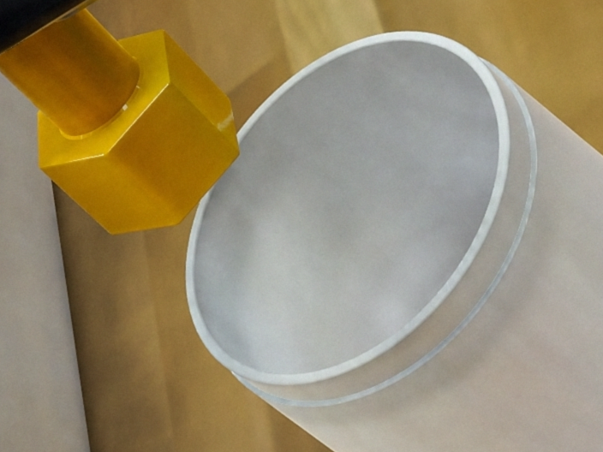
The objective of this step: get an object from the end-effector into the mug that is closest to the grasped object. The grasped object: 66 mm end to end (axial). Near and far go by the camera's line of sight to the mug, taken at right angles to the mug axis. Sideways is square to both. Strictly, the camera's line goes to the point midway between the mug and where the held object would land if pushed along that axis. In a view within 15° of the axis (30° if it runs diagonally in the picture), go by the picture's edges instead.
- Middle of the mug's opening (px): (338, 200)
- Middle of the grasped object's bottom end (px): (171, 167)
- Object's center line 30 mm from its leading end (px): (50, 46)
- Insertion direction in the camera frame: [0.62, 0.47, 0.62]
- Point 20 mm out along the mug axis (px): (259, 138)
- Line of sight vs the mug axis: 49°
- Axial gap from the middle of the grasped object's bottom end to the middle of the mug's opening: 19.6 mm
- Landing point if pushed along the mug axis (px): (249, 225)

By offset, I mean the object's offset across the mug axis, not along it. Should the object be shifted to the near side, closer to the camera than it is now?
Yes

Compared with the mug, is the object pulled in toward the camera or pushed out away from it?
Pushed out

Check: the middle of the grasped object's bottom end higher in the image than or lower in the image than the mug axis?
Lower

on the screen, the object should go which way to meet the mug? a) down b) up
b

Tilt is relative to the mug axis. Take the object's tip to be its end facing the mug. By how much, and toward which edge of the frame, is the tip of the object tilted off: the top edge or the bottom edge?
7° toward the bottom edge

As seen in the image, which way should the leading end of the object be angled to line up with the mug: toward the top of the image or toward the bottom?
top
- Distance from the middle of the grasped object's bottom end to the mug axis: 18.3 mm
